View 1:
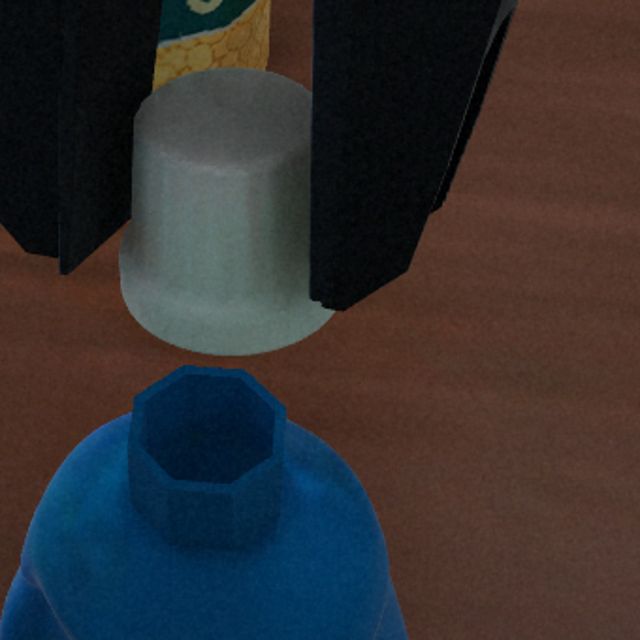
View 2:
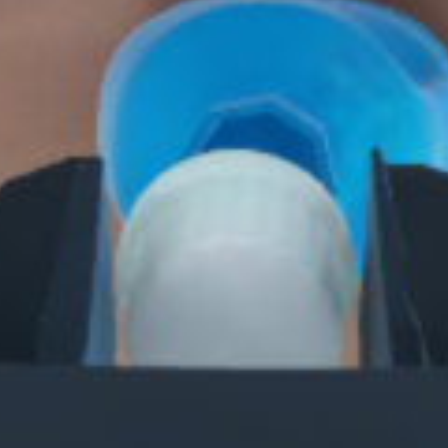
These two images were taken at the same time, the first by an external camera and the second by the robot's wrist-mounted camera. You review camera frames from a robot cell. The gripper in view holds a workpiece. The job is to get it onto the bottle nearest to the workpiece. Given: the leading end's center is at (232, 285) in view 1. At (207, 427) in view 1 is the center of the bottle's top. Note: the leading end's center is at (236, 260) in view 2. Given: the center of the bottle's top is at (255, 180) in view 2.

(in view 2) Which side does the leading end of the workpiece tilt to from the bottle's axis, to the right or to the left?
Left
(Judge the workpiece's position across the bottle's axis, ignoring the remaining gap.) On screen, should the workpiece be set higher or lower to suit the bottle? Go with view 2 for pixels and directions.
higher
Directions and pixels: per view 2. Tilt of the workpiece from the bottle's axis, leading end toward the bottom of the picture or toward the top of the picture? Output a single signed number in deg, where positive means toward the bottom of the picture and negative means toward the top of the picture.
-7
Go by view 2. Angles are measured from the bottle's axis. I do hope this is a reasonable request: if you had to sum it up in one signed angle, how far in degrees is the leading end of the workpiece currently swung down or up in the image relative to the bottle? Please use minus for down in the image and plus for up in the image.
+7°
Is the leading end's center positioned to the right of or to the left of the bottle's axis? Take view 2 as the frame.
Left
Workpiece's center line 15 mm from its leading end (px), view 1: (230, 180)
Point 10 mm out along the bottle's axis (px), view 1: (207, 376)
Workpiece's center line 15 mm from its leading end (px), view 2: (234, 308)
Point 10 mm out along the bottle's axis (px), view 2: (250, 192)
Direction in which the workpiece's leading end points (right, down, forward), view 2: [-0.04, -0.20, 0.98]
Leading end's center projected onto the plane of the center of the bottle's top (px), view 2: (247, 228)
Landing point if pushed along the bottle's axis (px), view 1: (230, 391)
